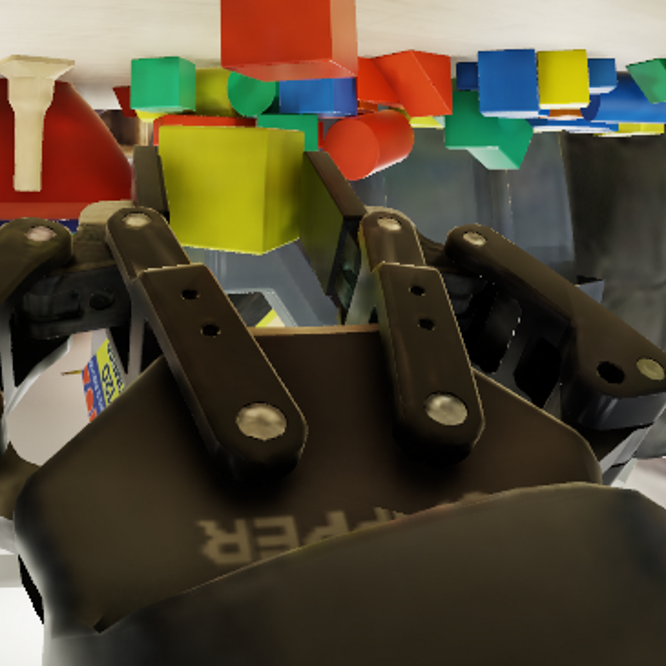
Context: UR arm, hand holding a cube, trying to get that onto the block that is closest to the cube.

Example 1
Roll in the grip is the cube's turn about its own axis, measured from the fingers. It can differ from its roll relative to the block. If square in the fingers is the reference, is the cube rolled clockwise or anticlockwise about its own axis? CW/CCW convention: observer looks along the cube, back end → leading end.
Anticlockwise
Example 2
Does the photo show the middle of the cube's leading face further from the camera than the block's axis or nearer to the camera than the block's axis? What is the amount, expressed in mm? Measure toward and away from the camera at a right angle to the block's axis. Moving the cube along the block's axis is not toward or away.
Hard to tell from this view: probably between 12 mm nearer and 2 mm further. A closer look or another angle would help.
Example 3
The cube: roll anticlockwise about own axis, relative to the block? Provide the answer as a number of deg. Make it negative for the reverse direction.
-1
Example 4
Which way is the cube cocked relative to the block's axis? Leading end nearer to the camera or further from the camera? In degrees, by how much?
Nearer, 2°
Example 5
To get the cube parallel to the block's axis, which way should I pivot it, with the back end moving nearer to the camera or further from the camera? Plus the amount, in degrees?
Nearer, 2°
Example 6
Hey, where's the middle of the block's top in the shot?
(293, 72)
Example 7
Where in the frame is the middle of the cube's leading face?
(235, 128)
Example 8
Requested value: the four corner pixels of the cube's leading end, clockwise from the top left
(157, 125), (267, 127), (305, 131), (209, 128)
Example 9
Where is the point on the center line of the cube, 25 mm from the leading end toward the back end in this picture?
(231, 225)
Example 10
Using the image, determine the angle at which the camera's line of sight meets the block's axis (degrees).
82°
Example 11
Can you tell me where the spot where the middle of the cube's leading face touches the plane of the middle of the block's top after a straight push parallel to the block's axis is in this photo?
(234, 70)
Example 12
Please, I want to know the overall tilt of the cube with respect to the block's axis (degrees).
3°
